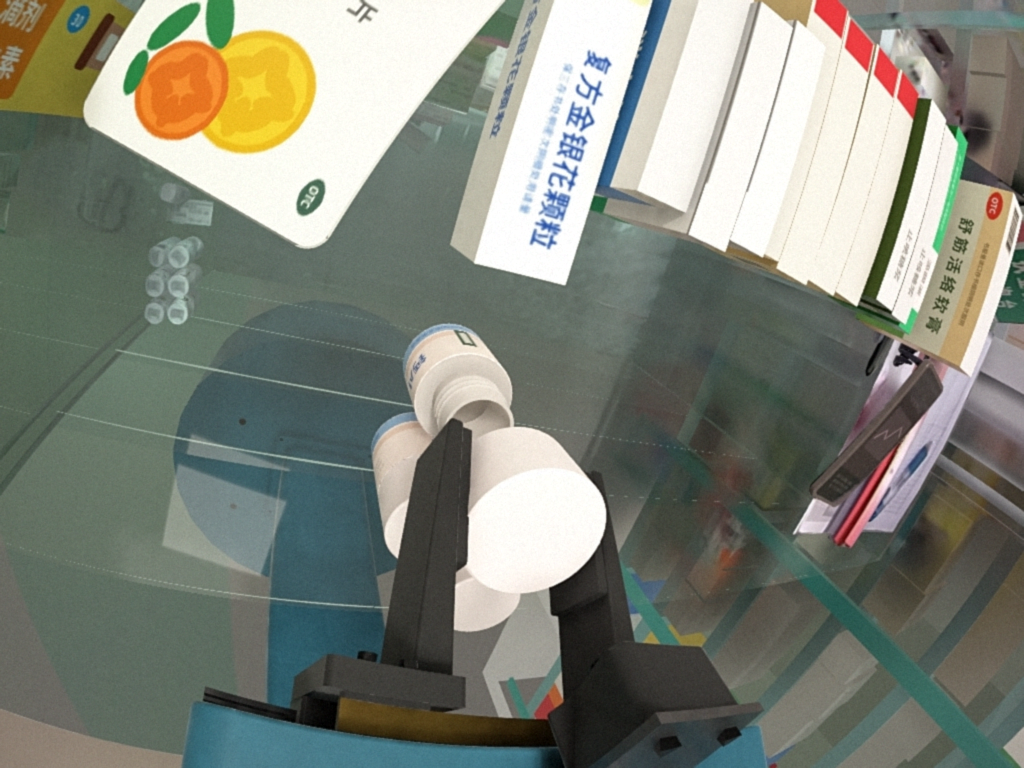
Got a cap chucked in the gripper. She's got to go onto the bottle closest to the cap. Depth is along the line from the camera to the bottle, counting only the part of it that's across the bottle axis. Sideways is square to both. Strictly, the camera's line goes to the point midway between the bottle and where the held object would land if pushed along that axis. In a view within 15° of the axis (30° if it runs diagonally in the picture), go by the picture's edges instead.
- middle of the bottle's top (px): [479, 428]
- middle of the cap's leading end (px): [508, 487]
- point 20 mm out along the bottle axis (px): [495, 458]
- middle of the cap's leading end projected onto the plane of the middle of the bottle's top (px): [478, 430]
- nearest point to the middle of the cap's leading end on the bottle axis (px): [509, 485]

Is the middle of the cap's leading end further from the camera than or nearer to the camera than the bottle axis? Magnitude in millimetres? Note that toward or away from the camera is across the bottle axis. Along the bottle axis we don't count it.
further, 0.6 mm

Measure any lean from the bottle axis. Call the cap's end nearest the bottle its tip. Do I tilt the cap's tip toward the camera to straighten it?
Yes.
